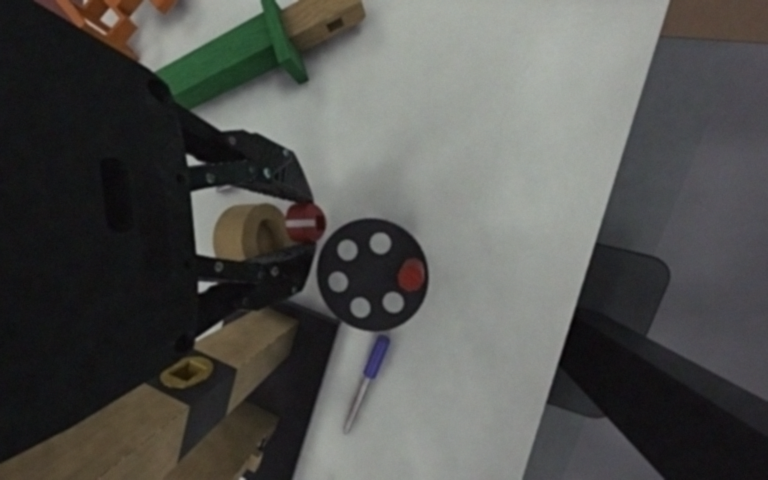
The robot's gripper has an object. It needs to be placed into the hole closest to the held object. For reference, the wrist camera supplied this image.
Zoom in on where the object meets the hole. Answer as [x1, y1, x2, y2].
[210, 160, 330, 280]
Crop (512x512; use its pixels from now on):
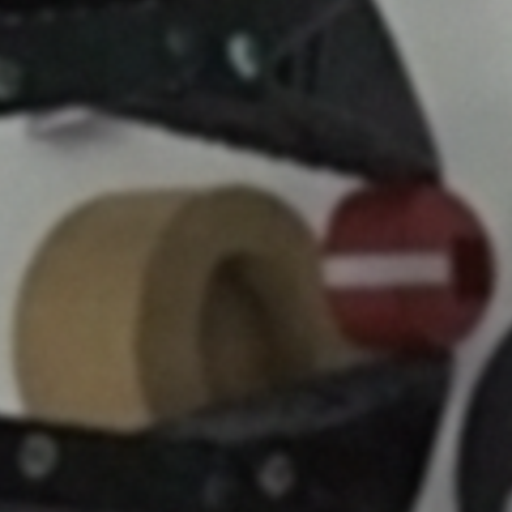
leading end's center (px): (373, 270)
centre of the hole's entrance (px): (260, 343)
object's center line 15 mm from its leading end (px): (438, 267)
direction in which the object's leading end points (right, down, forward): [-0.95, 0.01, 0.30]
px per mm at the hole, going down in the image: 4.9
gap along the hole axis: 27.1 mm
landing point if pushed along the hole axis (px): (251, 275)
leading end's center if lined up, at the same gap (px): (381, 340)
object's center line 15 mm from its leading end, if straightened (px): (444, 268)
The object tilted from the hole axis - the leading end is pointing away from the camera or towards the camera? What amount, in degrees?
away, 8°
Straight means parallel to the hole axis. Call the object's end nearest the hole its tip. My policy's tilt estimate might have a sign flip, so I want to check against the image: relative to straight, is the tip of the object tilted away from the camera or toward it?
The tip is tilted away from the camera.
